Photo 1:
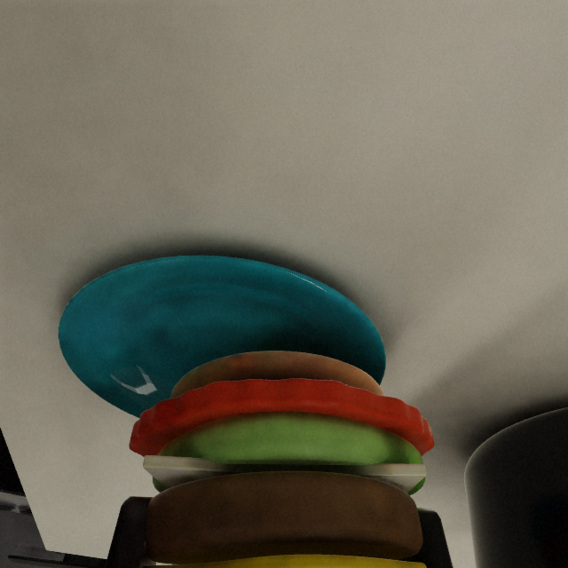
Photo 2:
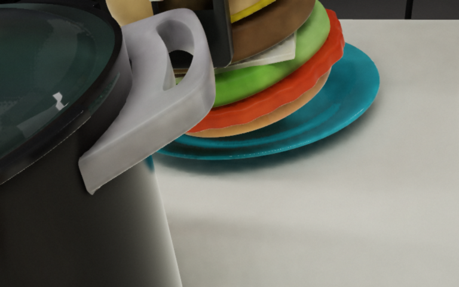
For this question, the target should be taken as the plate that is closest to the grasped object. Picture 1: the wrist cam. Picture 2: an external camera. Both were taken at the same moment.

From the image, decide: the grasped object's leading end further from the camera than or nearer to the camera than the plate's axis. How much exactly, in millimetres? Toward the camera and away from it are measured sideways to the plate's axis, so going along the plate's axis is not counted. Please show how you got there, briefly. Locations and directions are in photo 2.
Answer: Photo 2: leading end at (247, 90), plate at (248, 90)
Photo 1: leading end at (277, 394), plate at (228, 370)
Let g be the gap along the axis, d the offset away from photo 2's camera, and s the offset to the right in photo 2
s ≈ -0.4 mm
In photo 2 it looks 0.1 mm out along the axis: 0.9 g + 0.43 d = 0.1
In photo 1 it looks 15.5 mm across the axis (right is positive): -0.94 d - 0.35 s = 15.5
Solving: g = 7.9 mm, d = -16.3 mm
Answer: 16.3 mm nearer
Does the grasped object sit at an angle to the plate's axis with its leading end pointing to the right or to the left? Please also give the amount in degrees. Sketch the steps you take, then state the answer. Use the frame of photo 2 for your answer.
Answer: Leading end at (247, 90)
10 mm back along its center line: (239, 66)
If it were straight, that would be at (242, 65)
The difference has a component of 3.5 px to the left
At about 2.86 px/mm, that's 3.5 / 2.86 = 1.2 mm
Its back end leans asin(1.2 / 10) = 7° that way, so its leading end points to the right
Answer: 7 degrees right
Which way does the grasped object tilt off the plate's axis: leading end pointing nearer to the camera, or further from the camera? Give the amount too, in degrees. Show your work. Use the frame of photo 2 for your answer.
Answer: Leading end at (247, 90)
10 mm back along its center line: (239, 66)
If it were straight, that would be at (242, 65)
The difference has a component of 0.7 px nearer to the camera
At about 1.16 px/mm, that's 0.7 / 1.16 = 0.6 mm
Its back end leans asin(0.6 / 10) = 3° that way, so its leading end points further from the camera
Answer: 3 degrees further
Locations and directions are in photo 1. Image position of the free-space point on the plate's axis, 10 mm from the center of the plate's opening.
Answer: (222, 400)
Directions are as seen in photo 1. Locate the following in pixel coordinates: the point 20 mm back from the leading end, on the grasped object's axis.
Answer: (277, 466)
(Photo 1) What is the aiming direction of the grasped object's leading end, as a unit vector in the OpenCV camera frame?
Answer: [-0.01, -0.80, 0.59]
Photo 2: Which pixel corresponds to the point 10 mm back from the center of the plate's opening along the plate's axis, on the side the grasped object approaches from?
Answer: (243, 66)
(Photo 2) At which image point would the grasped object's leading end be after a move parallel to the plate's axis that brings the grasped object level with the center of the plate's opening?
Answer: (251, 110)
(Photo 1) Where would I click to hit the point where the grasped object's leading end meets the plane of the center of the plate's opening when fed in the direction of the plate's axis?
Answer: (279, 370)
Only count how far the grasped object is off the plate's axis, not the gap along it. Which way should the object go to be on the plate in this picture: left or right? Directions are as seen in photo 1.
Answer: left
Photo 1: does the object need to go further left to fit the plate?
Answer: yes
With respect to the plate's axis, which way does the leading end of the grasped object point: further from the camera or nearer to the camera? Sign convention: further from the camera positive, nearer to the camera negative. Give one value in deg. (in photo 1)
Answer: -6
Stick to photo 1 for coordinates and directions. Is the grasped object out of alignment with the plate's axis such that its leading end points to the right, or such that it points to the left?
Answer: left
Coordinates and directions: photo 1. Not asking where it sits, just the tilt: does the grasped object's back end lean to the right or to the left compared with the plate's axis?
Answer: right
